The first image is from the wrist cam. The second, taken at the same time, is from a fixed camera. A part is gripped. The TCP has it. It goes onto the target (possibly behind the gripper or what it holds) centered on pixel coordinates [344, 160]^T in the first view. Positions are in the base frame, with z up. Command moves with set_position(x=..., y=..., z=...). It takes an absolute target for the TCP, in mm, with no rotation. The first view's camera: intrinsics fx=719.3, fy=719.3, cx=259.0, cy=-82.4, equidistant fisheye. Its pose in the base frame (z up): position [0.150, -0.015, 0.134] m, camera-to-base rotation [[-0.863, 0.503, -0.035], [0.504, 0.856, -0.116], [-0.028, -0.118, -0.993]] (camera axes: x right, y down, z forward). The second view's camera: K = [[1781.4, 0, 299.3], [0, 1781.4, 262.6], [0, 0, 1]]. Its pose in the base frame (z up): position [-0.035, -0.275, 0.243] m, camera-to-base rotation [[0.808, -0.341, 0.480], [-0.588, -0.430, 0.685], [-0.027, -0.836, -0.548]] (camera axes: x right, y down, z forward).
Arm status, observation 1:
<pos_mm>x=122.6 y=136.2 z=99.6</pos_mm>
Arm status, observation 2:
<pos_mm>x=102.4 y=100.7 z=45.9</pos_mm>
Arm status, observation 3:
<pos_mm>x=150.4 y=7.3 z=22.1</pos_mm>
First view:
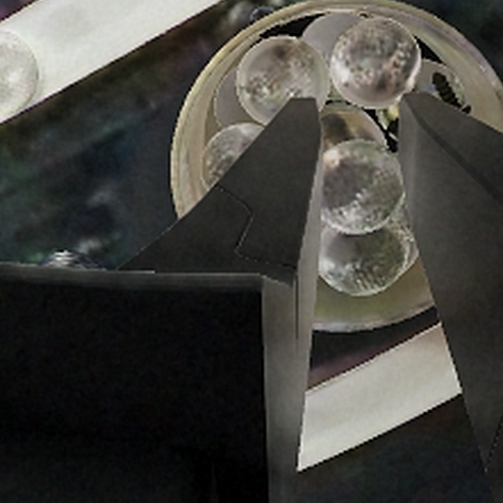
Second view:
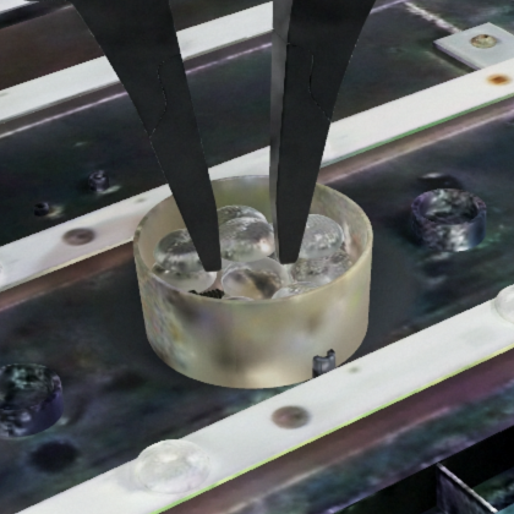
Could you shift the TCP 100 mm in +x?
set_position(x=250.4, y=7.3, z=22.1)

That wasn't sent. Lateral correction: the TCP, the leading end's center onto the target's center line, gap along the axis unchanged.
set_position(x=150.2, y=3.6, z=22.1)
